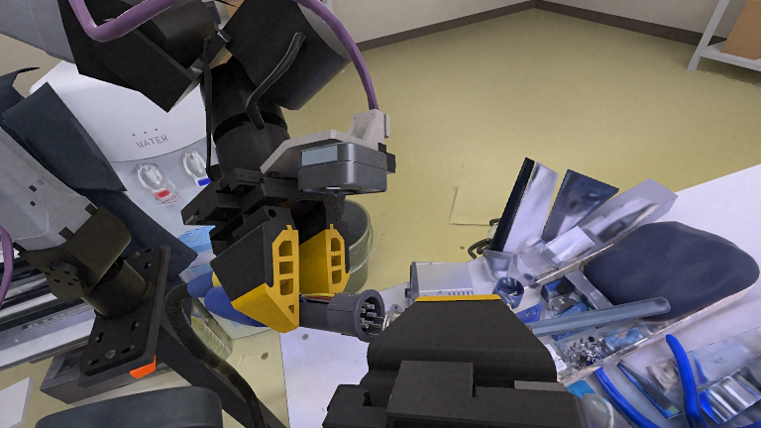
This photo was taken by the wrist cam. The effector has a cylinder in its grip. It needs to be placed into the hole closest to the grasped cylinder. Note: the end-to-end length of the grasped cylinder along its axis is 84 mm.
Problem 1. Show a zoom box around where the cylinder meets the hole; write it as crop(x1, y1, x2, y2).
crop(300, 270, 430, 400)
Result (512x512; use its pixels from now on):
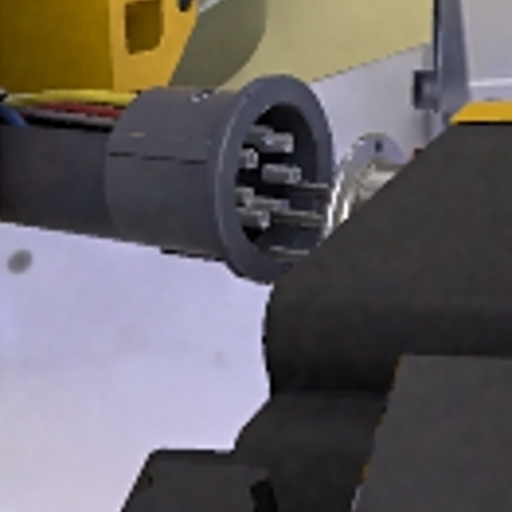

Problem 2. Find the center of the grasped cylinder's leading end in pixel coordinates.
(289, 226)

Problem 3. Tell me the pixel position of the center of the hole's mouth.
(280, 178)

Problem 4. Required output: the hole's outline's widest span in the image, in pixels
149 px

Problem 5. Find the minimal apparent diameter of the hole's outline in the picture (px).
82 px

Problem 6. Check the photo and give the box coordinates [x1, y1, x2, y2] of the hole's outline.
[236, 104, 320, 253]

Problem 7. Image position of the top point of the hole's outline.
(289, 104)

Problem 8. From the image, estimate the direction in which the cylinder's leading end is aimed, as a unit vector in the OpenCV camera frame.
[-0.88, 0.05, 0.47]

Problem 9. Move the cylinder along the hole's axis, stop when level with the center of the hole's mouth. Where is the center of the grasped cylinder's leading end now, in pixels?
(281, 225)

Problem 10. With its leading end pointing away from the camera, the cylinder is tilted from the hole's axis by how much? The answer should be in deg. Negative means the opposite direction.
-6

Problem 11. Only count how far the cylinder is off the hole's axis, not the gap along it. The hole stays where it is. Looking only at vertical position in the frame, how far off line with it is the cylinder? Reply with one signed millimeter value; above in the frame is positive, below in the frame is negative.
-6.6 mm

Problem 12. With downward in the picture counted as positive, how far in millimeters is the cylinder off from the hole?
+6.6 mm

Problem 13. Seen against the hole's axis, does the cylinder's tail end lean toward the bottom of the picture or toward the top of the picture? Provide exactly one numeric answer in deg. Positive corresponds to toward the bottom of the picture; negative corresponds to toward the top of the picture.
0
